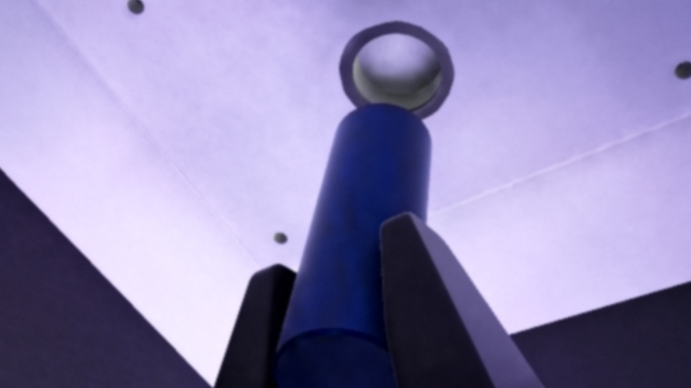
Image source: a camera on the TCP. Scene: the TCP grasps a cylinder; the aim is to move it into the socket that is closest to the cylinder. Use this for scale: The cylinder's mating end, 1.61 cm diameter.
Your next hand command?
Move the cylinder 1 mm to the far side. Then guide it straight in.
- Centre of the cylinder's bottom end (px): (382, 144)
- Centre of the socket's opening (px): (396, 74)
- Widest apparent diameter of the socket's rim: 90 px
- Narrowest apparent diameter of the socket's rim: 79 px
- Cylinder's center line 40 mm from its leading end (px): (353, 320)
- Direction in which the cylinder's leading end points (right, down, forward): [0.17, -0.56, 0.81]
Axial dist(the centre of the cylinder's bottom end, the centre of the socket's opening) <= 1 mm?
No
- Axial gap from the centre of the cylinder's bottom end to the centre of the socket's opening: 26 mm
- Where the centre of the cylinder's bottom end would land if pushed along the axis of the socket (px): (395, 71)
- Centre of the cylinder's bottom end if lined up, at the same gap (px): (383, 147)
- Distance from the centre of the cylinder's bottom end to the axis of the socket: 1 mm
